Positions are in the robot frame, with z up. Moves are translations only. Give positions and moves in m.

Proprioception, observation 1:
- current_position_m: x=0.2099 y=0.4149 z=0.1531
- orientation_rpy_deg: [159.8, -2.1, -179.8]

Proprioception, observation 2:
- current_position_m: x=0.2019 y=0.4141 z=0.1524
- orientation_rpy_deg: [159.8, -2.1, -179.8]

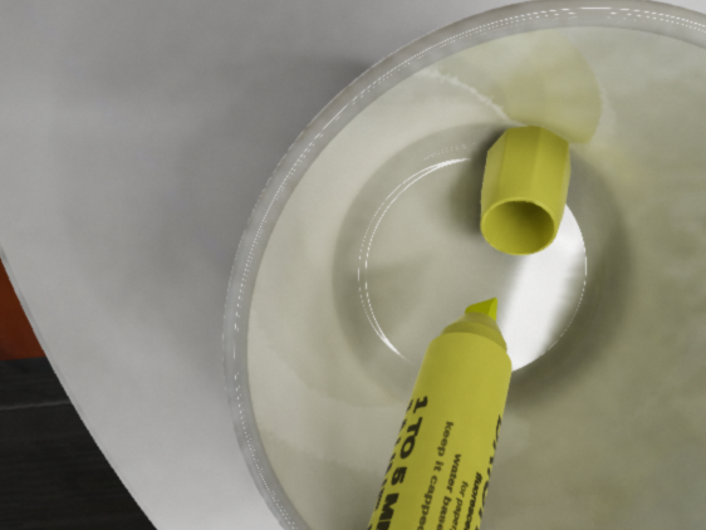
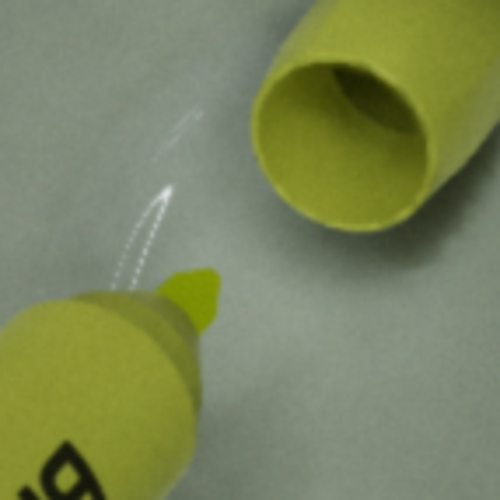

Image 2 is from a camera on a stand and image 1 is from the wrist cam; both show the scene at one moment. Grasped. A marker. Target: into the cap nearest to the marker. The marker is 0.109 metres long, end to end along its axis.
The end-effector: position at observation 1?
x=0.2099 y=0.4149 z=0.1531
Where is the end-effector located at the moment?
x=0.2019 y=0.4141 z=0.1524
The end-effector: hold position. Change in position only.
x=0.0000 y=0.0000 z=0.0000
